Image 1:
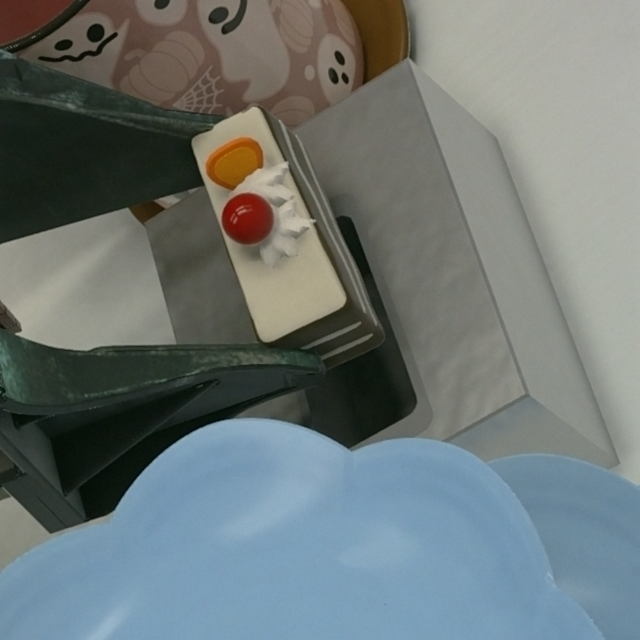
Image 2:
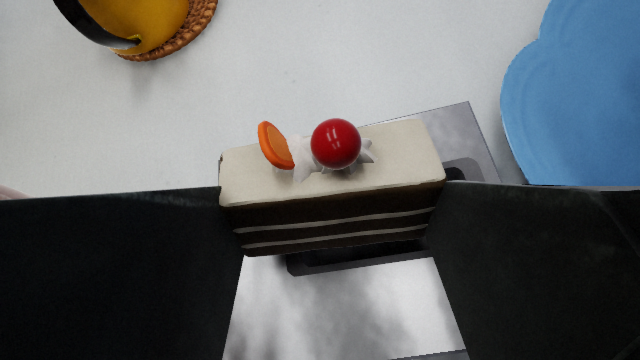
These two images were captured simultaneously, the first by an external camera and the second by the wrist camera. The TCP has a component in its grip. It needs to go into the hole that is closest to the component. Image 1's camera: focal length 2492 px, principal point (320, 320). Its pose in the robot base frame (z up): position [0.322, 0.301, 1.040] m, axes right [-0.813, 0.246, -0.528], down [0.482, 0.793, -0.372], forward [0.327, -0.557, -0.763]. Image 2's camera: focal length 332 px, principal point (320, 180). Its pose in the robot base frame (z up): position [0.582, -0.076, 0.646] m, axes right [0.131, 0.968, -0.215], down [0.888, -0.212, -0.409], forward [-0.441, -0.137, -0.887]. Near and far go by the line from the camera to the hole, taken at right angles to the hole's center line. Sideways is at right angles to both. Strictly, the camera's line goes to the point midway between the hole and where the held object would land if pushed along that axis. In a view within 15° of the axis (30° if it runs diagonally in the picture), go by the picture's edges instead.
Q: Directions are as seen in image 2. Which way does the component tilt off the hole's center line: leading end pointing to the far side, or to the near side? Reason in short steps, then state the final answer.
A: If it were straight, the component would be seen about 21° from end-on
It's seen about 30° from end-on
Its back end leans 30 - 21 = 9° to the far side, so its leading end points to the near side
=> near side

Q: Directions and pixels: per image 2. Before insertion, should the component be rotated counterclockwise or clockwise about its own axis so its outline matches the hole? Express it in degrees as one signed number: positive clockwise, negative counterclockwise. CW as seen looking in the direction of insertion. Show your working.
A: Across its leading end, its midline runs from (245, 230) to (414, 208)
Matched to the hole, that would run from (245, 229) to (414, 209)
So it's rolled about 0°
=> 0

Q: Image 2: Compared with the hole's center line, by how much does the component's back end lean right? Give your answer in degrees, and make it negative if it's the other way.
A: 12
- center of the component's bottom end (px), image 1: (306, 262)
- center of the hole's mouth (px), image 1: (339, 333)
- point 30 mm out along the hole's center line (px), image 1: (279, 291)
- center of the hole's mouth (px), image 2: (383, 218)
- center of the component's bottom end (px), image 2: (330, 219)
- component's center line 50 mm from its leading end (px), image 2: (325, 123)
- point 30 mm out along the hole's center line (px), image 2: (379, 189)
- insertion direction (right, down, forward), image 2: [0.22, 0.41, 0.89]
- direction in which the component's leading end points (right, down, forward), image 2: [0.05, 0.59, 0.80]
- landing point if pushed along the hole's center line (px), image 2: (334, 226)
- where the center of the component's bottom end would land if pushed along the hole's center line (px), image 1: (323, 275)
